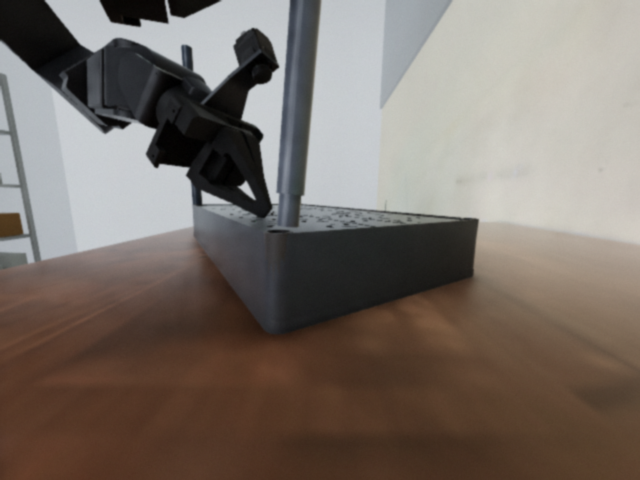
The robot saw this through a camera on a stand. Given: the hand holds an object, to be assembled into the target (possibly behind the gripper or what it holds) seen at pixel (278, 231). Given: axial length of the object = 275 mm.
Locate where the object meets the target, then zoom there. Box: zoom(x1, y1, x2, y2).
zoom(220, 150, 320, 250)
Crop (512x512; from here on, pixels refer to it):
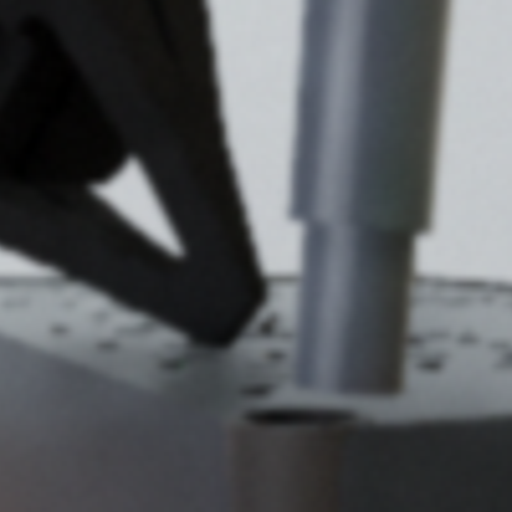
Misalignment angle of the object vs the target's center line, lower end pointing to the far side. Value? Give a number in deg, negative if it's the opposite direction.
-1
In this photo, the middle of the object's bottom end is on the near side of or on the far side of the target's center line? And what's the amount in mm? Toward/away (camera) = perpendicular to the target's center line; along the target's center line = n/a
Hard to tell from this view: probably between 7.0 mm to the near side and 9.0 mm to the far side. A closer look or another angle would help.
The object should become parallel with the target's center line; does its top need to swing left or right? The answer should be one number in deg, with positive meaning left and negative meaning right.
5
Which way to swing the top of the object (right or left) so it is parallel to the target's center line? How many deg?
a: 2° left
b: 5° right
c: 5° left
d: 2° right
c
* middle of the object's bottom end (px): (347, 388)
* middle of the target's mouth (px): (300, 416)
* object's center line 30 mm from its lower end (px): (369, 116)
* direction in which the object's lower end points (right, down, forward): [-0.10, 0.98, 0.15]
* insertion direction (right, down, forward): [-0.02, 0.98, 0.18]
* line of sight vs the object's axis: 84°
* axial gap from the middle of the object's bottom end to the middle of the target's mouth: 3.0 mm
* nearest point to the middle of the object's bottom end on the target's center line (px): (300, 390)
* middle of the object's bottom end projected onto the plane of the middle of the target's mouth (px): (347, 414)
